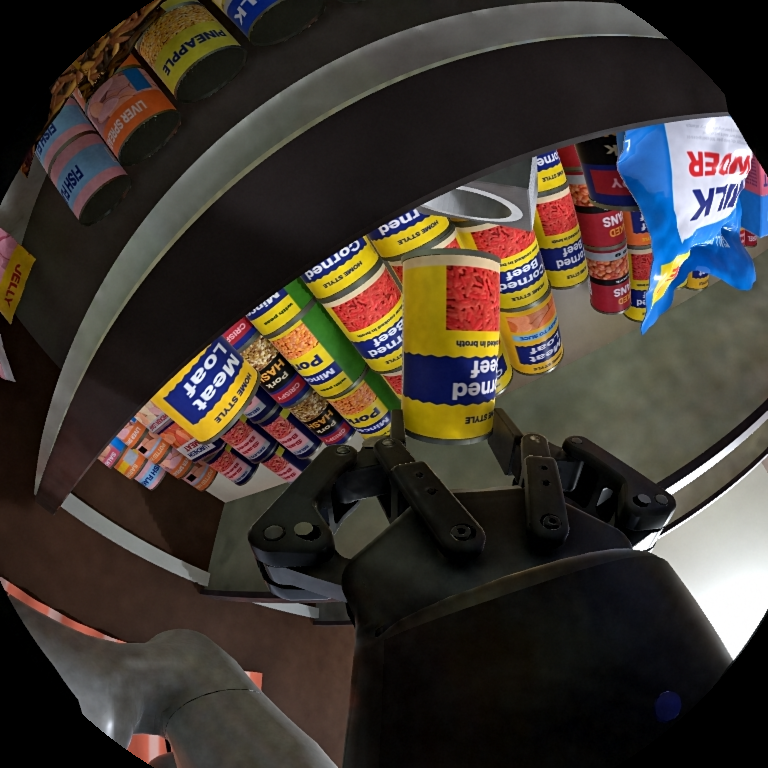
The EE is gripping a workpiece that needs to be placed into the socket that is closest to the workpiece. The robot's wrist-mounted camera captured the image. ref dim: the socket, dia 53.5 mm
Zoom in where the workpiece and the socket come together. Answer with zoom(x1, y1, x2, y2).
zoom(260, 40, 650, 430)
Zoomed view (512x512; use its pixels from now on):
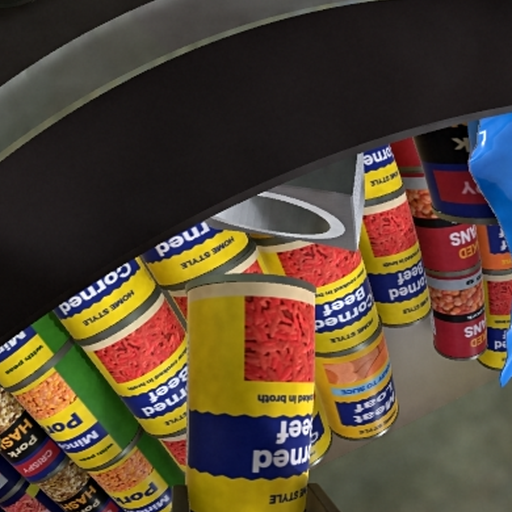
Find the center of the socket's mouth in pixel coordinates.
[264, 215]
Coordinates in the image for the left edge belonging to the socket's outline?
[199, 204]
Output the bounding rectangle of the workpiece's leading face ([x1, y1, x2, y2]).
[185, 273, 316, 299]
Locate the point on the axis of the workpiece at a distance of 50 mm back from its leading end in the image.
[249, 410]
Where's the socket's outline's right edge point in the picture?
[329, 230]
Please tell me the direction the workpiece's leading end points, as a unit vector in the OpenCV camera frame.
[0.00, -0.98, -0.21]
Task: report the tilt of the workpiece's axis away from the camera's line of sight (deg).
79°
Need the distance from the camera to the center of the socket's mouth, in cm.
17.4 cm
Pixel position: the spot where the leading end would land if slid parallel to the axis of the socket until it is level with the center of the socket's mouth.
[263, 215]
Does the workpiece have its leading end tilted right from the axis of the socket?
no
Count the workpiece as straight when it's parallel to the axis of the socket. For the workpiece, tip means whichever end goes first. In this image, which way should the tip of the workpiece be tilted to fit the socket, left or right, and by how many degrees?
Right, 11 degrees
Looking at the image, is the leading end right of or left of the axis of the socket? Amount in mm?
left, 0.5 mm
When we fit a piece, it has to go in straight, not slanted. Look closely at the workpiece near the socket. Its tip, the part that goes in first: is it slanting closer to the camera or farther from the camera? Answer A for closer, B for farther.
B
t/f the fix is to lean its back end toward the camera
false
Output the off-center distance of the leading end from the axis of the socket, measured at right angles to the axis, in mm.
0.5 mm
